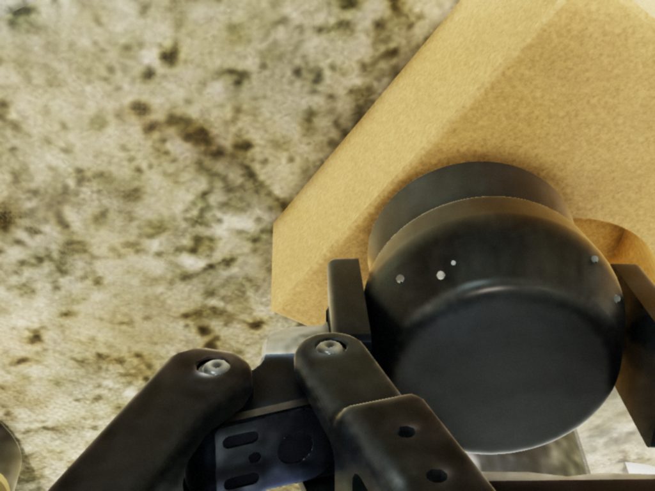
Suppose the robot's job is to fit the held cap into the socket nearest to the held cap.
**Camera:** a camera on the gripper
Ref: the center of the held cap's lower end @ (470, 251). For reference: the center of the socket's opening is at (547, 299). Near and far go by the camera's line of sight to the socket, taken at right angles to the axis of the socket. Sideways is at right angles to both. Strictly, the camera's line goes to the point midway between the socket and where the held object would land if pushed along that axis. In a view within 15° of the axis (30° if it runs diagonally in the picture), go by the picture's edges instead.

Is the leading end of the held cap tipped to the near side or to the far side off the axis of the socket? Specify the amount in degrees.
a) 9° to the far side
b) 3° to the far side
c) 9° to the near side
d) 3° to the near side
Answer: a

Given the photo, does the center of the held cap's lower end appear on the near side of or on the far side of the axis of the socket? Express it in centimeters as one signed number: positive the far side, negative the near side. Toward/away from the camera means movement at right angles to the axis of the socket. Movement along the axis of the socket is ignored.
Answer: -3.40

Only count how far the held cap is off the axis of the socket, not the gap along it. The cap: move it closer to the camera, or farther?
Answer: Farther

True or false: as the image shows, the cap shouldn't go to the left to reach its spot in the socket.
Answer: True

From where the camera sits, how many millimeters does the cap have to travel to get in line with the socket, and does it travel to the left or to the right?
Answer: 14.7 mm, to the right
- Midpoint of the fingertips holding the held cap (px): (475, 294)
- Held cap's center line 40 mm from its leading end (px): (499, 371)
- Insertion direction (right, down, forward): [-0.03, -0.68, 0.73]
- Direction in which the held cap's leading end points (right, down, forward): [0.02, -0.56, 0.83]

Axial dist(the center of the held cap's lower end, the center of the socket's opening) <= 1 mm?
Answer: No
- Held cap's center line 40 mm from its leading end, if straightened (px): (505, 393)
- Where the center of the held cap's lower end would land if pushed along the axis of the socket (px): (463, 225)
